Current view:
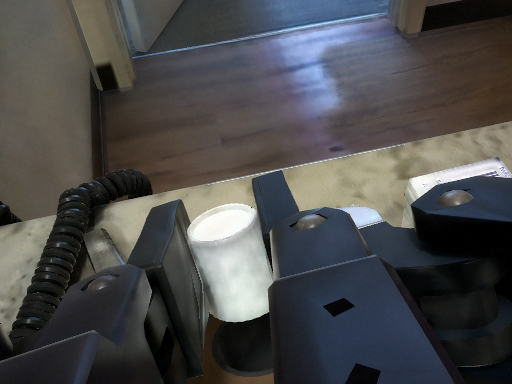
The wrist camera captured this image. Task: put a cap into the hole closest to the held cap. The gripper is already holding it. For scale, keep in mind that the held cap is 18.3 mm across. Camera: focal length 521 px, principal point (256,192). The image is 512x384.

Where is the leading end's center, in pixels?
(247,295)
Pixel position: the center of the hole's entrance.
(261,335)
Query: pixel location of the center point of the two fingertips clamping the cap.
(230,229)
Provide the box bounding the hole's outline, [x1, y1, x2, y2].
[217, 302, 306, 371]
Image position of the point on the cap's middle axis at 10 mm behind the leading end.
(234,259)
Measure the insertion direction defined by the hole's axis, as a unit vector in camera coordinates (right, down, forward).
[0.27, 0.83, 0.48]
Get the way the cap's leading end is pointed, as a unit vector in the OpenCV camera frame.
[0.27, 0.85, 0.45]
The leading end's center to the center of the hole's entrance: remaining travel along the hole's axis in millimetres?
7.9 mm
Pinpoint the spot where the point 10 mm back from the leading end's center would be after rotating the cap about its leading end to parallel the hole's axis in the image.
(234,259)
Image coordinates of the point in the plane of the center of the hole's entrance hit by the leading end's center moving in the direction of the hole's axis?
(257,320)
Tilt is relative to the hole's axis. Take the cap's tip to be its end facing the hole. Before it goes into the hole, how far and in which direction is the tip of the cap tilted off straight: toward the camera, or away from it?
2° toward the camera
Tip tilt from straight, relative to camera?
2° toward the camera.
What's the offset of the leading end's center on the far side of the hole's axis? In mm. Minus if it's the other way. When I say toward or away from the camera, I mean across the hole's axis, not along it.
4.7
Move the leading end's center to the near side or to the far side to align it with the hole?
near side
